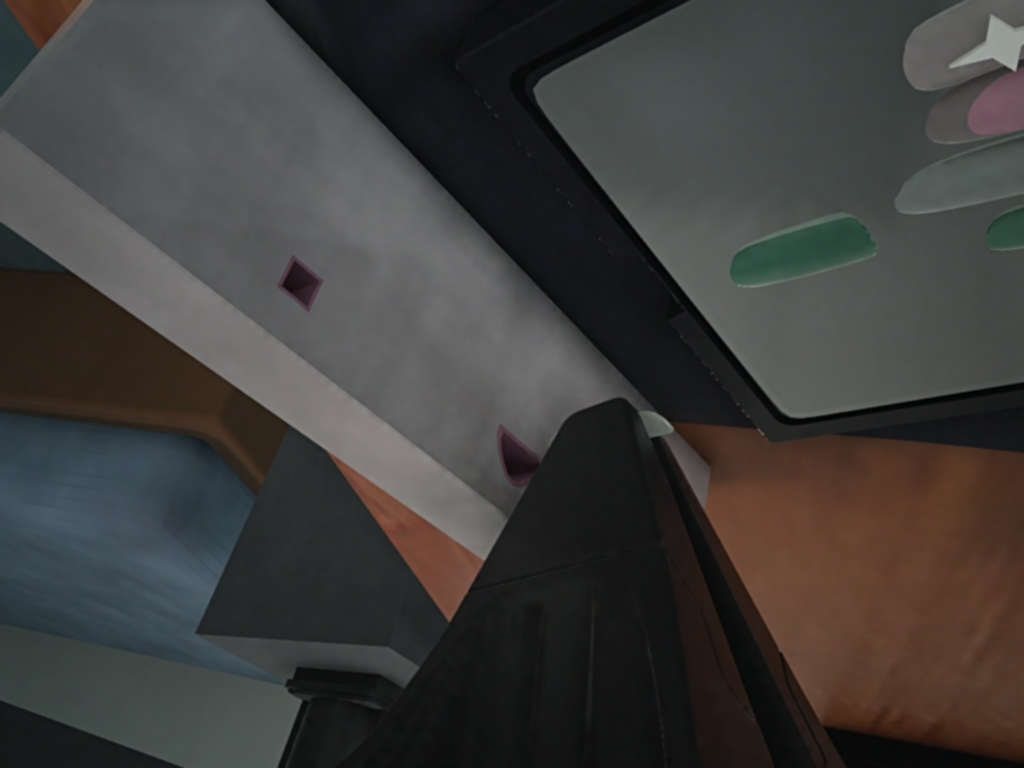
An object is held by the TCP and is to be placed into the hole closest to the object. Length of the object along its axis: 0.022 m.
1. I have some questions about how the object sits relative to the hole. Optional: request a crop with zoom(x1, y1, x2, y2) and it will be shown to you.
zoom(440, 260, 750, 570)
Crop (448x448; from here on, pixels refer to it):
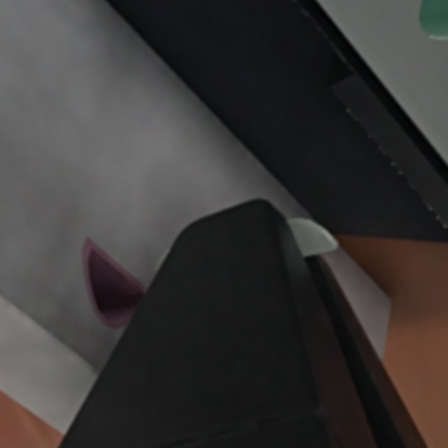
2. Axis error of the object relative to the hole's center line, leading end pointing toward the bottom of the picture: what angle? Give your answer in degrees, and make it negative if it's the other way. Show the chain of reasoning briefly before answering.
Leading end at [160, 270]
20 mm back along its center line: [315, 241]
If it were straight, that would be at [316, 243]
The difference has a component of 2.6 px toward the top of the picture
At about 9.94 px/mm, that's 2.6 / 9.94 = 0.3 mm
Its back end leans asin(0.3 / 20) = 1° that way, so its leading end points toward the bottom of the picture
Answer: 1
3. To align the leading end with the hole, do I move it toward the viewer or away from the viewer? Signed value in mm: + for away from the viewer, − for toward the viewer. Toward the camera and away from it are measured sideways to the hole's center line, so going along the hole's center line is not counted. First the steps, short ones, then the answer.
Leading end at [160, 270], hole at [111, 294]
Gap along the axis ≈ 7.4 mm
Pushed straight in, it lands at [109, 279]
Its miss has a component of 0.2 px toward the viewer
Scale that way ≈ 5.53 px/mm
Offset = 0.2 / 5.53 = 0.0 mm
Answer: 0.0
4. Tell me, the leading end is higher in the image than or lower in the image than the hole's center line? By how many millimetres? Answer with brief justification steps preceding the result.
Leading end at [160, 270], hole at [111, 294]
Gap along the axis ≈ 7.4 mm
Pushed straight in, it lands at [109, 279]
Its miss has a component of 15.4 px toward the top of the picture
Scale that way ≈ 8.78 px/mm
Offset = 15.4 / 8.78 = 1.8 mm
Answer: higher, 1.8 mm
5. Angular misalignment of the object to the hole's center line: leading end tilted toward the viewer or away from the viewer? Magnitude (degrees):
0°
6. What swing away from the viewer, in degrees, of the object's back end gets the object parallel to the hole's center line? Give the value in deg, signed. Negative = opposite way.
0
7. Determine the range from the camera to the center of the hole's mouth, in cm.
14.6 cm
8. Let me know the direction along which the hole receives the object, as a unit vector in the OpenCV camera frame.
[-0.76, 0.18, 0.62]
